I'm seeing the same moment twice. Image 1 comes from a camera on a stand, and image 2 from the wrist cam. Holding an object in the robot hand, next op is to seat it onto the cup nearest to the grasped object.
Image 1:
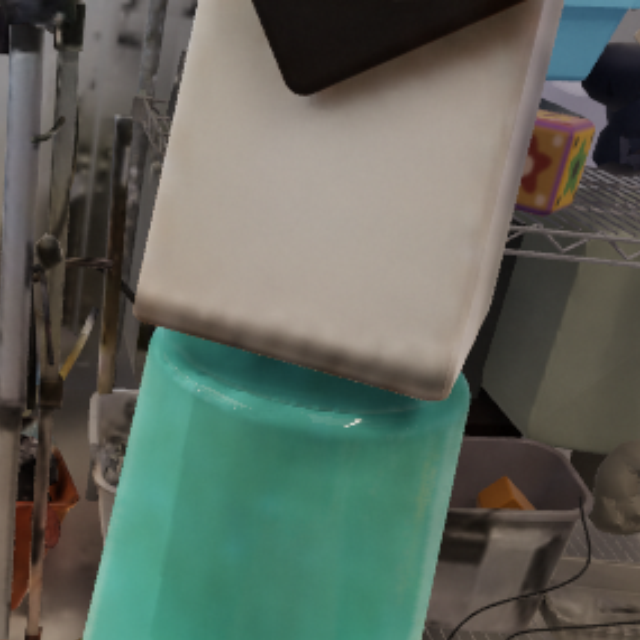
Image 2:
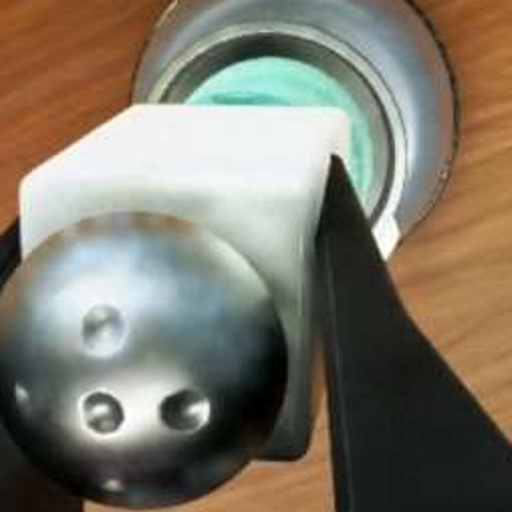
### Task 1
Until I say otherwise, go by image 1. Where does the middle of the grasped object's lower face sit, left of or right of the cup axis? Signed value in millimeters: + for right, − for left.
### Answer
0
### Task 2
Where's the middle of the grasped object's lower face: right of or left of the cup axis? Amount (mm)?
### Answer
0 mm
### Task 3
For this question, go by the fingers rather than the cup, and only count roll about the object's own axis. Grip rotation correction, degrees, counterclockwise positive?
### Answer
+8°
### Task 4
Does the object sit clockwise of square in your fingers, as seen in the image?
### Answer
Yes
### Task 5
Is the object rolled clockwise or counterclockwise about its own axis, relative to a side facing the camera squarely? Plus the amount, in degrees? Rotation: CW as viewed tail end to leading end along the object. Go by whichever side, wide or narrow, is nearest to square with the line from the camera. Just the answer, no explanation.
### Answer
Clockwise, 11 degrees
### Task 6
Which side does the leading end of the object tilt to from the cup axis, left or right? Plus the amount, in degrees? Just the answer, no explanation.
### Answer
Left, 1 degree
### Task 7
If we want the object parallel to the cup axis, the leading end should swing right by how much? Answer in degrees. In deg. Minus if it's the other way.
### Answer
1
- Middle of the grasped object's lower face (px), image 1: (319, 313)
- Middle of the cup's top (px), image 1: (310, 351)
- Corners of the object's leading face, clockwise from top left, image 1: (126, 320), (228, 243), (490, 308), (444, 409)
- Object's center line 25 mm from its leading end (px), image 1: (368, 98)
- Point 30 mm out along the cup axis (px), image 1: (365, 95)
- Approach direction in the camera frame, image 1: [-0.10, 0.88, 0.46]
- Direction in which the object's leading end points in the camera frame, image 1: [-0.11, 0.87, 0.48]
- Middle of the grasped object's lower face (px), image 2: (237, 213)
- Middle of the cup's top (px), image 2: (238, 208)
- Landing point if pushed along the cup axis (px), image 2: (240, 209)
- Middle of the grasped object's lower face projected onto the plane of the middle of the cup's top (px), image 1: (311, 350)
